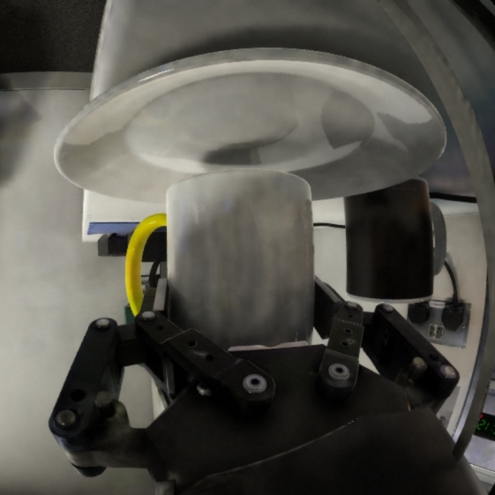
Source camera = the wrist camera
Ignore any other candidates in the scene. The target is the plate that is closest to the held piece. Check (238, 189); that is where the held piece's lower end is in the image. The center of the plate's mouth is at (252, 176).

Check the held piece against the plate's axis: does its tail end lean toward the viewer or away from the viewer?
Toward
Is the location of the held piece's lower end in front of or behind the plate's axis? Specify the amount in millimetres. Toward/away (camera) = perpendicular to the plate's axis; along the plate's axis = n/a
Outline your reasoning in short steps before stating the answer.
Leading end at (238, 189), plate at (252, 176)
Gap along the axis ≈ 3.8 mm
Pushed straight in, it lands at (237, 183)
Its miss has a component of 6.8 px away from the viewer
Scale that way ≈ 0.45 px/mm
Offset = 6.8 / 0.45 = 15.1 mm
Final answer: Behind, 15.1 mm
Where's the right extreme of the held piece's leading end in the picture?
(307, 188)
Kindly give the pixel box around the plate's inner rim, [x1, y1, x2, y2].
[61, 62, 440, 205]
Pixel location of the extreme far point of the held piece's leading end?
(240, 203)
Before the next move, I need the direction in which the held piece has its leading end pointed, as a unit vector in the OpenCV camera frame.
[-0.02, -1.00, 0.02]
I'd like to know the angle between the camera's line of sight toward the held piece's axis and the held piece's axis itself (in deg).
76 degrees
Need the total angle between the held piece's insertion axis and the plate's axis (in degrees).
2 degrees
